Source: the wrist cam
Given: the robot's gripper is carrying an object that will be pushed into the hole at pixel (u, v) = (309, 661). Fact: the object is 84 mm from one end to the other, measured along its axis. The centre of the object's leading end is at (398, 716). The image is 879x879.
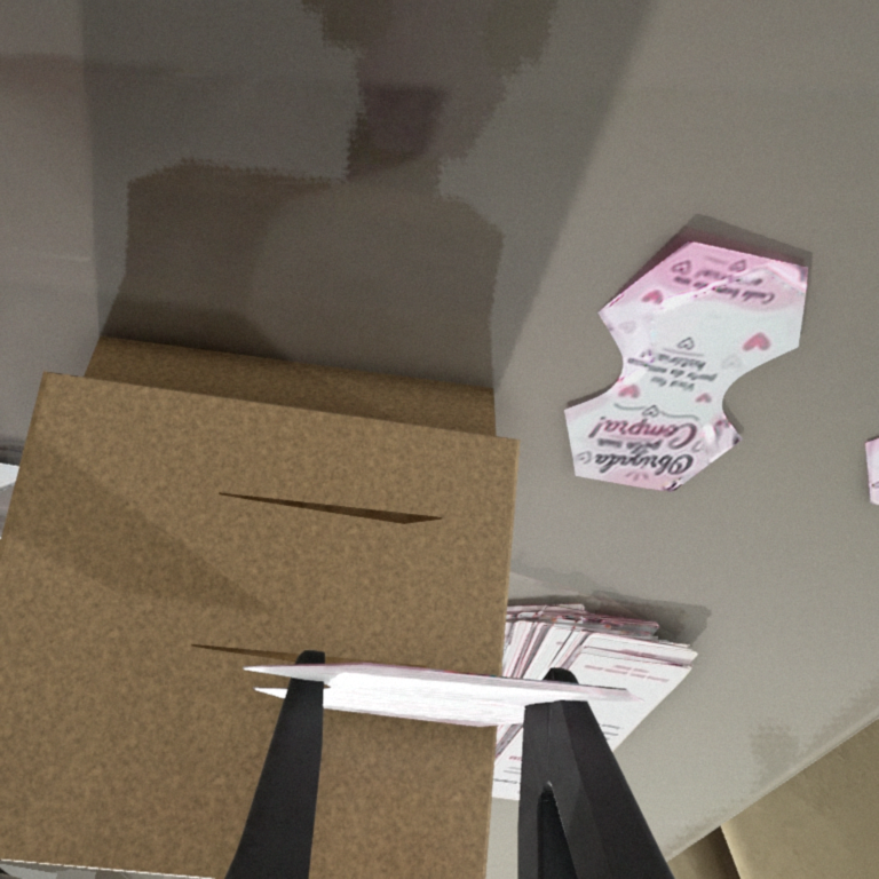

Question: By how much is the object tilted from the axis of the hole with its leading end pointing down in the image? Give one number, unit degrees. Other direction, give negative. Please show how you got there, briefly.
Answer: Leading end at (398, 716)
50 mm back along its center line: (441, 697)
If it were straight, that would be at (435, 707)
The difference has a component of 10.1 px up in the image
At about 7.76 px/mm, that's 10.1 / 7.76 = 1.3 mm
Its back end leans asin(1.3 / 50) = 1° that way, so its leading end points down in the image
Answer: 1
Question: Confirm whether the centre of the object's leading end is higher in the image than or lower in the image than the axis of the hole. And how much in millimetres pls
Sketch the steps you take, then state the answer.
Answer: Leading end at (398, 716), hole at (309, 661)
Gap along the axis ≈ 15.0 mm
Pushed straight in, it lands at (390, 718)
Its miss has a component of 56.3 px down in the image
Scale that way ≈ 5.2 px/mm
Offset = 56.3 / 5.2 = 10.8 mm
Answer: lower, 10.8 mm
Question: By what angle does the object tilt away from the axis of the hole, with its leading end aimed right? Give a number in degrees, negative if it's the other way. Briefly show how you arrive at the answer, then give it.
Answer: Leading end at (398, 716)
50 mm back along its center line: (441, 697)
If it were straight, that would be at (435, 707)
The difference has a component of 5.8 px right
At about 7.41 px/mm, that's 5.8 / 7.41 = 0.8 mm
Its back end leans asin(0.8 / 50) = 1° that way, so its leading end points left
Answer: -1
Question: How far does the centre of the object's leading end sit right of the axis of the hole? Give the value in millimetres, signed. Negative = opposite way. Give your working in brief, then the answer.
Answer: Leading end at (398, 716), hole at (309, 661)
Gap along the axis ≈ 15.0 mm
Pushed straight in, it lands at (390, 718)
Its miss has a component of 82.4 px right
Scale that way ≈ 5.04 px/mm
Offset = 82.4 / 5.04 = 16.3 mm
Answer: 16.3
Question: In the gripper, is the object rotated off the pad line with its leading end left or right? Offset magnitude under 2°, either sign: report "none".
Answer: right
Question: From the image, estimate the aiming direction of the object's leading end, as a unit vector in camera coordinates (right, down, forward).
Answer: [-0.16, 0.33, 0.93]
